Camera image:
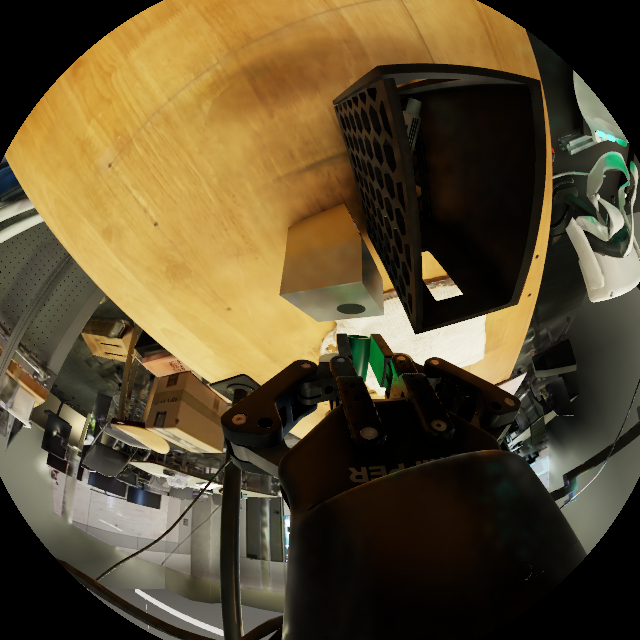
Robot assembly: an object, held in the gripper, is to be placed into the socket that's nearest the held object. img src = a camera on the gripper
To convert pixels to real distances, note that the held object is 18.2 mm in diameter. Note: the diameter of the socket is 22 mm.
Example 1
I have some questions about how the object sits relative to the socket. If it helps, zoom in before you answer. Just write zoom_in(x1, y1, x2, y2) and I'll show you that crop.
zoom_in(290, 290, 400, 400)
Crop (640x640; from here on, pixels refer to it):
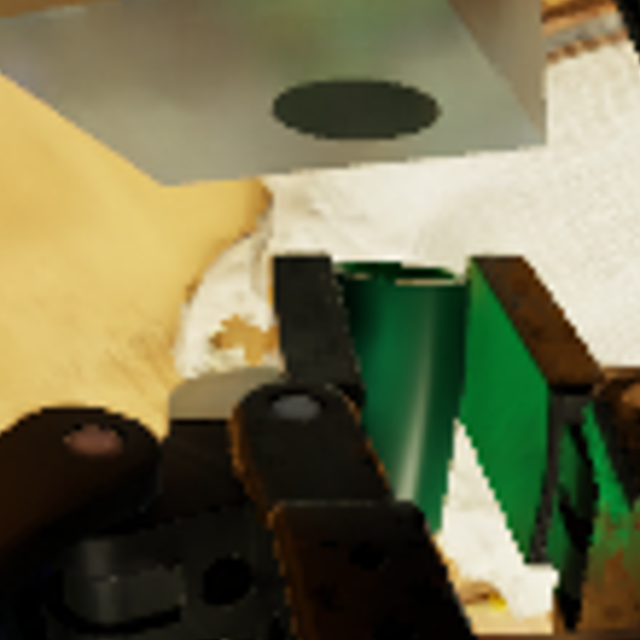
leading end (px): [398, 271]
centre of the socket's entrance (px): [355, 111]
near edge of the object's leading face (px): [397, 281]
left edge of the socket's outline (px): [270, 110]
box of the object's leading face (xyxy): [325, 260, 471, 283]
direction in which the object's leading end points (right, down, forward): [0.07, -0.99, -0.08]
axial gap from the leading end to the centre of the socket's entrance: 22.7 mm
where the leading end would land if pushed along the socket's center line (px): [400, 97]
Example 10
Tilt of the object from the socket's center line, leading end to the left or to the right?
right
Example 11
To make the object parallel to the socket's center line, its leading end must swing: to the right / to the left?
left
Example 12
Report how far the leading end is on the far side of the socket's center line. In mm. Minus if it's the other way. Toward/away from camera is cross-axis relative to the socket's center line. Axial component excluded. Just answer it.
-4.9
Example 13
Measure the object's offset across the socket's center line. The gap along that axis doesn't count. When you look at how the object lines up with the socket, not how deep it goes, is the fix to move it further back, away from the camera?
Yes
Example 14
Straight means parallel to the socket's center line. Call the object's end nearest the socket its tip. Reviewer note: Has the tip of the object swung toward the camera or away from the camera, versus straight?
The tip has swung 23.4° toward the camera.
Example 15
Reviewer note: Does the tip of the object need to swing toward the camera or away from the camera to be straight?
The tip needs to swing 23.4° away from the camera.
